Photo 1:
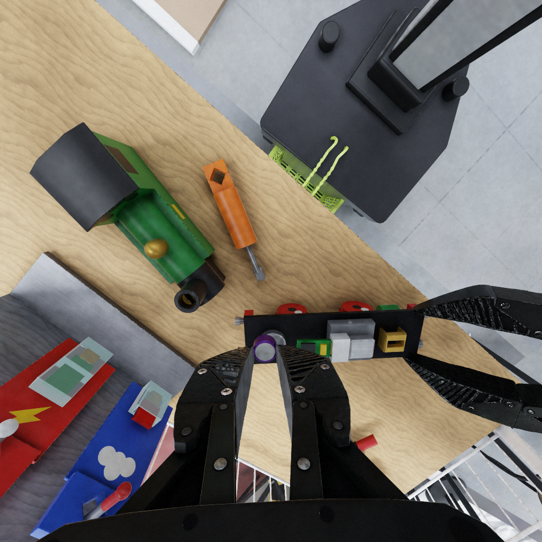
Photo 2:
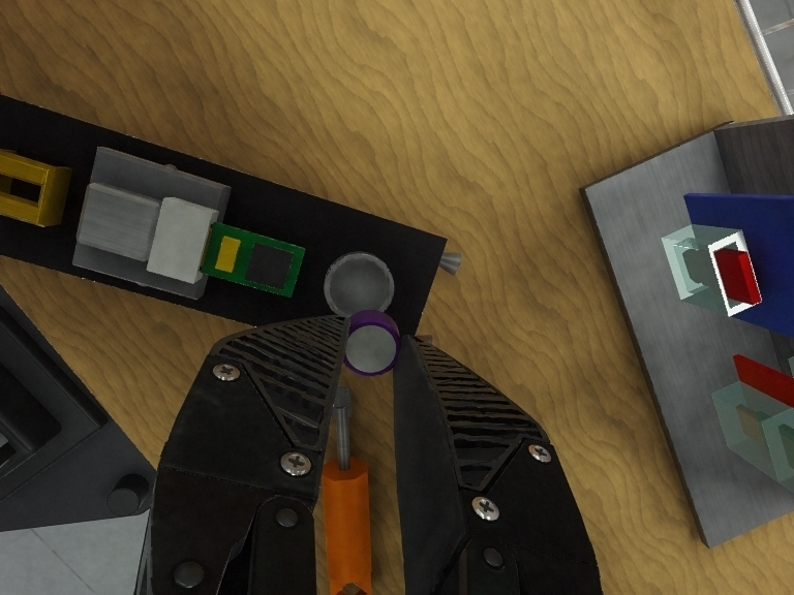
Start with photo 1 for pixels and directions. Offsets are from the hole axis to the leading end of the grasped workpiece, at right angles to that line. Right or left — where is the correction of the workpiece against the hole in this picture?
Right
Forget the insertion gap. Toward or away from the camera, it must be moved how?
Away from the camera
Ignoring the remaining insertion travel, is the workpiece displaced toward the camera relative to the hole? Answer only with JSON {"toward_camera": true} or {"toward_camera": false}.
{"toward_camera": true}
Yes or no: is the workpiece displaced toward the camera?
Yes
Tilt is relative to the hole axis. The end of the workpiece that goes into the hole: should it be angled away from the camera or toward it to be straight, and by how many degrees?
Toward the camera, 5°
